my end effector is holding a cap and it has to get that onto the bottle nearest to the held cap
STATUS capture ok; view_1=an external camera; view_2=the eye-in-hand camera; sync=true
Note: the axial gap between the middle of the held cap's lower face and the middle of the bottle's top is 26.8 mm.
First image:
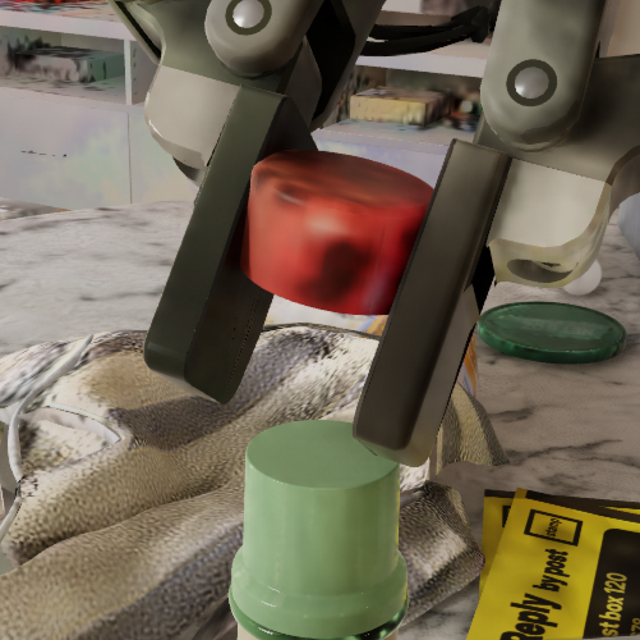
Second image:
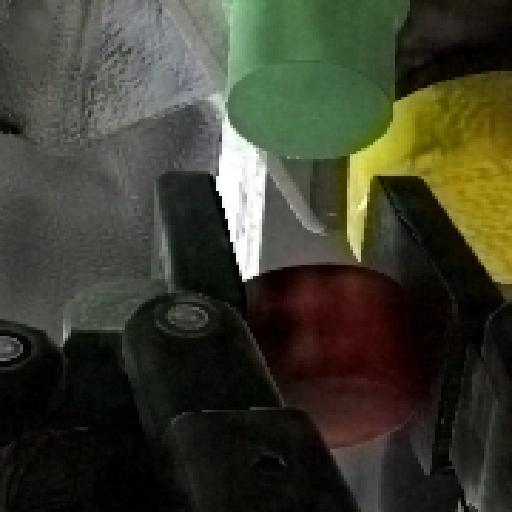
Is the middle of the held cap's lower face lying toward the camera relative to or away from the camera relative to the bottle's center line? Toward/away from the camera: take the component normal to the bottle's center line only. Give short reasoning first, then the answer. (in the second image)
The second image: leading end at [305, 311], bottle at [307, 113]
The first image: leading end at [331, 277], bottle at [323, 451]
Let g be the gap along the axis, d the offset away from the second image's camera, and s the offset to the right in the second image
s ≈ 1.1 mm
In the second image it looks 23.7 mm out along the axis: 0.8 g + 0.6 d = 23.7
In the first image it looks 22.1 mm out along the axis: 0.89 g - 0.44 d - 0.09 s = 22.1
Solving: g = 26.8 mm, d = 3.8 mm
Final answer: away
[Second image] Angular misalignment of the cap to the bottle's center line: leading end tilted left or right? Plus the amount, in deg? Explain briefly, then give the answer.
Leading end at [305, 311]
10 mm back along its center line: [316, 389]
If it were straight, that would be at [301, 388]
The difference has a component of 15.2 px right
At about 8.82 px/mm, that's 15.2 / 8.82 = 1.7 mm
Its rear end leans asin(1.7 / 10) = 10° that way, so its leading end points left
Final answer: left, 10 degrees
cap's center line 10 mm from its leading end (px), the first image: [347, 203]
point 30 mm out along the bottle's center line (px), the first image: [329, 243]
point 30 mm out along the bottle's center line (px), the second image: [295, 319]
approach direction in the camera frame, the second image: [0.14, -0.80, 0.59]
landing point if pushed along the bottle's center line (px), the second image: [315, 131]
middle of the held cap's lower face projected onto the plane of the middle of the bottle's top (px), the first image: [325, 464]
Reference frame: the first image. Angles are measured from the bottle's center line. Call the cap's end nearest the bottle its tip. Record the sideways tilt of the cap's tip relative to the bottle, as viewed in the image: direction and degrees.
Left, 10°
